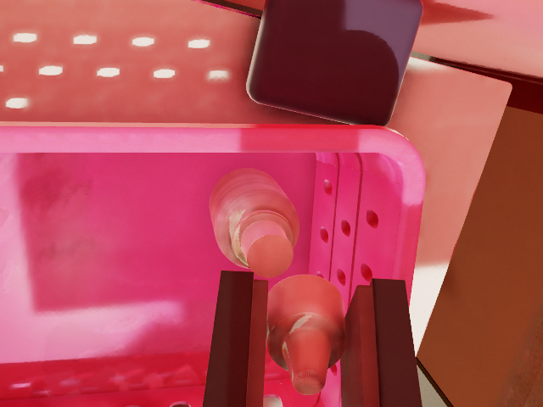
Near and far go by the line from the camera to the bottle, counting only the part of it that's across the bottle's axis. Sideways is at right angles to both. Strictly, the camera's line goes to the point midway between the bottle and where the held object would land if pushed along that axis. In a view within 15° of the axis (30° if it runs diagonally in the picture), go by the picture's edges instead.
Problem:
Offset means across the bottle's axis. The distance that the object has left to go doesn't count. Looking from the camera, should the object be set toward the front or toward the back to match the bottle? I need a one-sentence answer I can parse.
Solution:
It should be set toward the front.
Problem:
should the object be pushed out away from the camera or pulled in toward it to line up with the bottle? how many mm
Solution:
pulled in toward the camera, 4.7 mm
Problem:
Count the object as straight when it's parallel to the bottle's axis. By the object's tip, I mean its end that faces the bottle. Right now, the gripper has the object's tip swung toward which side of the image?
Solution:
Right
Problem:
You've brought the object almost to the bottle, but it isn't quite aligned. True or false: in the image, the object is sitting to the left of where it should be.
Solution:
False
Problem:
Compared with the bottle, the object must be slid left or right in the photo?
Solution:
Left
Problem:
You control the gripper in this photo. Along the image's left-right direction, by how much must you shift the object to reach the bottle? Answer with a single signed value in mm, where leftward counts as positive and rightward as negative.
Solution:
+2.2 mm
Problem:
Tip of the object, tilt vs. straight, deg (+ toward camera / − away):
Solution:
3°
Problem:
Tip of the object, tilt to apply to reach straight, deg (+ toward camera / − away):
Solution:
-3°
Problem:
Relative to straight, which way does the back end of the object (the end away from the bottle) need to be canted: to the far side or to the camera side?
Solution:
Camera side
